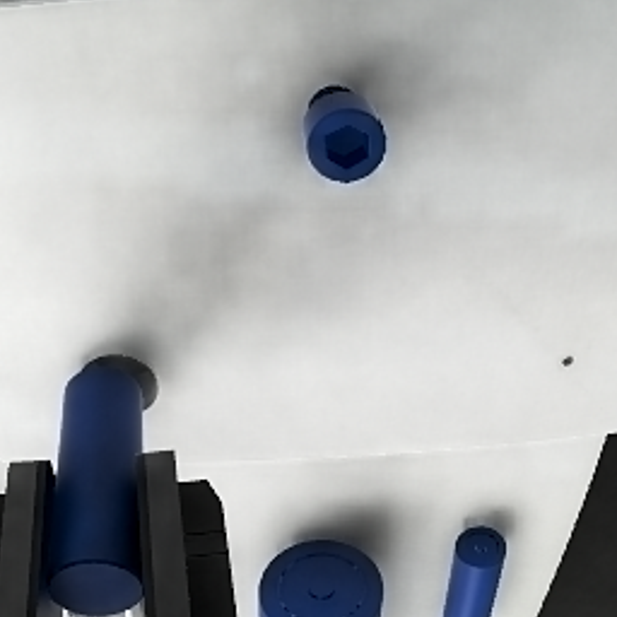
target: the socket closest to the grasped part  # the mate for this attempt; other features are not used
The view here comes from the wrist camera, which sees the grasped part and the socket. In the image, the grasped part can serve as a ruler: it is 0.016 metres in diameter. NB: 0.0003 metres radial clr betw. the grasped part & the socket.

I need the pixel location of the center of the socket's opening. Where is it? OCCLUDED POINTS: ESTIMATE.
(118, 386)
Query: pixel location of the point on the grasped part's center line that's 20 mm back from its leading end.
(100, 465)
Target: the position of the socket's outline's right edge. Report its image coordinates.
(158, 393)
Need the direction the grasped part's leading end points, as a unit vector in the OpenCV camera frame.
[0.02, -0.48, 0.87]
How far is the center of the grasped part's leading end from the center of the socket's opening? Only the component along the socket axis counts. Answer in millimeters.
3.9 mm
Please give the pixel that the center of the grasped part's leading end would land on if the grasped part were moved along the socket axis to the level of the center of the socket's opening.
(105, 383)
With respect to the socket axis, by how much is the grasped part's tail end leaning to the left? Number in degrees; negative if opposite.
-5
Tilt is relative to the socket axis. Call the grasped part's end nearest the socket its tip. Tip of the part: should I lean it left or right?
Right.
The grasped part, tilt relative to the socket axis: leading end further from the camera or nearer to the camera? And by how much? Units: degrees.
1 deg further
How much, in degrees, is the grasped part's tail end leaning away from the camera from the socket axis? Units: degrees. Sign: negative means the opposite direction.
-1
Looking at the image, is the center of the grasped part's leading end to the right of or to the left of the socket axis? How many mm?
2.7 mm left
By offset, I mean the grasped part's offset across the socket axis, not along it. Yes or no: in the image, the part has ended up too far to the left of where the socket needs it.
Yes
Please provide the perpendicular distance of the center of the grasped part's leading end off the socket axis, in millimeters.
2.8
